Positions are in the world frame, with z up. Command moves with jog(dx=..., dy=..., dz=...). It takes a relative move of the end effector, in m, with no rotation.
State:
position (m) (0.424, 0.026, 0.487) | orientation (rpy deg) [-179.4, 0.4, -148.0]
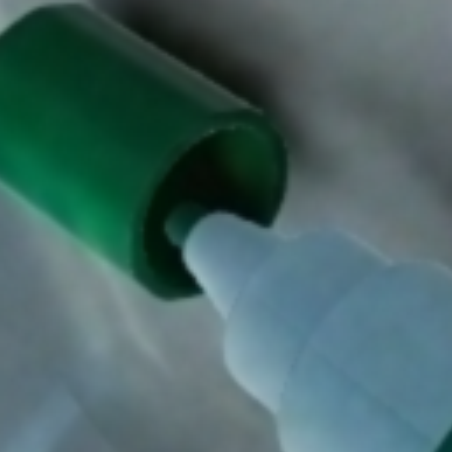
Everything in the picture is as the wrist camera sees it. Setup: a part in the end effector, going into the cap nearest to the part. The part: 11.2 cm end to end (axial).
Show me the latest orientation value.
[-179.4, 0.4, -148.0]
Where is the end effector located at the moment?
(0.424, 0.026, 0.487)
